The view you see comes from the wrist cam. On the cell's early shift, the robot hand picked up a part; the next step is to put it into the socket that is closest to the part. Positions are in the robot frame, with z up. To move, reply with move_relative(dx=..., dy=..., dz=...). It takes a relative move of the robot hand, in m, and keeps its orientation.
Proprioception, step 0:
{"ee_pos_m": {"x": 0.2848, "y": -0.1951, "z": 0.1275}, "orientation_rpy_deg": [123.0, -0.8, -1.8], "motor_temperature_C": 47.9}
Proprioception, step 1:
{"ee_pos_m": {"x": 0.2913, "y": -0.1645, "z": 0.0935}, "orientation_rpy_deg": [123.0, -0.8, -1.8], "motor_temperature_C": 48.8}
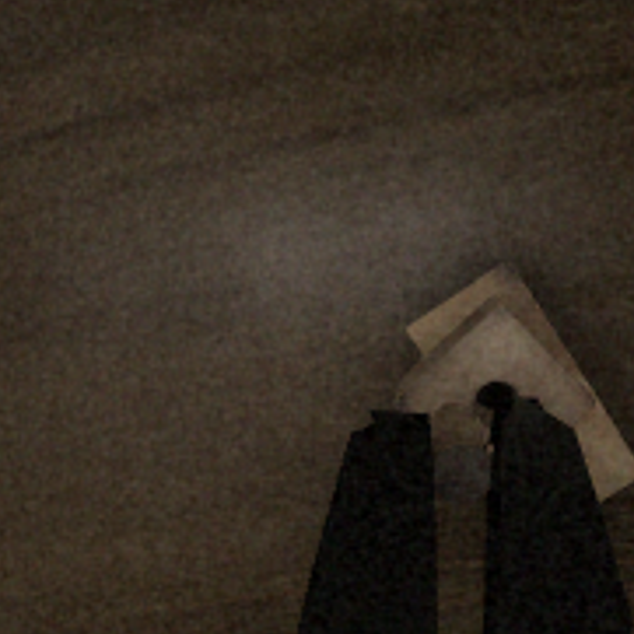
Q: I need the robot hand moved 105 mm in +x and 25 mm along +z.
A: move_relative(dx=0.1050, dy=0.0000, dz=0.0250)
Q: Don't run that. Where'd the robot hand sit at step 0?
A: {"x": 0.2848, "y": -0.1951, "z": 0.1275}
